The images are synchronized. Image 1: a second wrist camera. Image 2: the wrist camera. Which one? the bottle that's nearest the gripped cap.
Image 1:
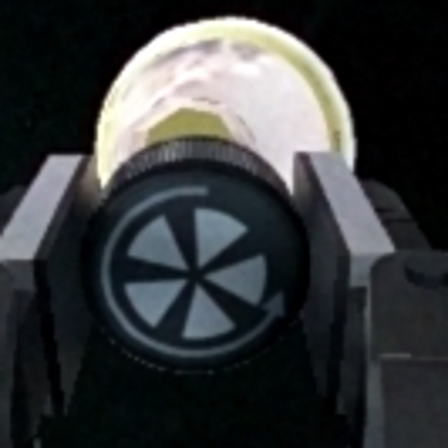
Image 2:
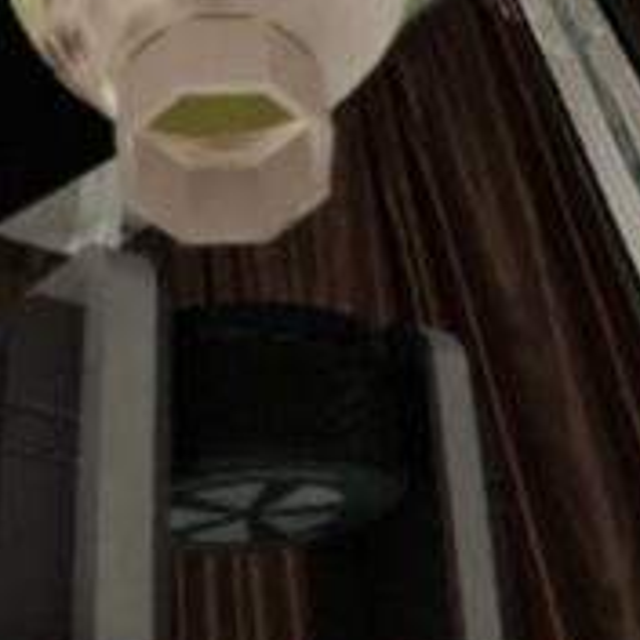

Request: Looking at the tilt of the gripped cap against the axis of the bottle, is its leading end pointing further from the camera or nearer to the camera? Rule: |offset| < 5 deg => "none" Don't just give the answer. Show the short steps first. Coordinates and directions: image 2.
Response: If it were straight, the gripped cap would be seen about 52° from end-on
It's seen about 65° from end-on
Its back end leans 65 - 52 = 13° further from the camera, so its leading end points nearer to the camera
Answer: nearer
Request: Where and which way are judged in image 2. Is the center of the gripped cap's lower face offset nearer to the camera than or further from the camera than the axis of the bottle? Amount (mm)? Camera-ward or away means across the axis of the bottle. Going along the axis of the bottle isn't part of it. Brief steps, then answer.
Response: Leading end at (233, 371), bottle at (224, 168)
Gap along the axis ≈ 20.9 mm
Pushed straight on, it lands at (224, 233)
Its miss has a component of 64.6 px further from the camera
Scale that way ≈ 6.26 px/mm
Offset = 64.6 / 6.26 = 10.3 mm
Answer: 10.3 mm further
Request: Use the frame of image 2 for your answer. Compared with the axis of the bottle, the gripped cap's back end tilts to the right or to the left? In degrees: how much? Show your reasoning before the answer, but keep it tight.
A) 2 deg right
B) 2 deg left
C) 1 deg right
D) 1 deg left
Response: Leading end at (233, 371)
10 mm back along its center line: (242, 458)
If it were straight, that would be at (239, 448)
The difference has a component of 3.1 px to the right
At about 10.07 px/mm, that's 3.1 / 10.07 = 0.3 mm
Its back end leans asin(0.3 / 10) = 2° that way, so its leading end points to the left
Answer: A
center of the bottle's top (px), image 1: (183, 166)
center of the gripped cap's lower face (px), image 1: (195, 235)
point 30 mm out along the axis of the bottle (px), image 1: (145, 184)
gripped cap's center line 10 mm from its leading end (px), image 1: (195, 259)
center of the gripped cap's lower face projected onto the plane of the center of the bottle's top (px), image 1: (214, 214)
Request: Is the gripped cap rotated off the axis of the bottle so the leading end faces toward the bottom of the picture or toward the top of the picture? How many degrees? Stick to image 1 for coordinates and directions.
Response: 9 deg up
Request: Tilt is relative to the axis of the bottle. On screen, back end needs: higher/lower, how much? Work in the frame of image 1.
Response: Higher, 9°
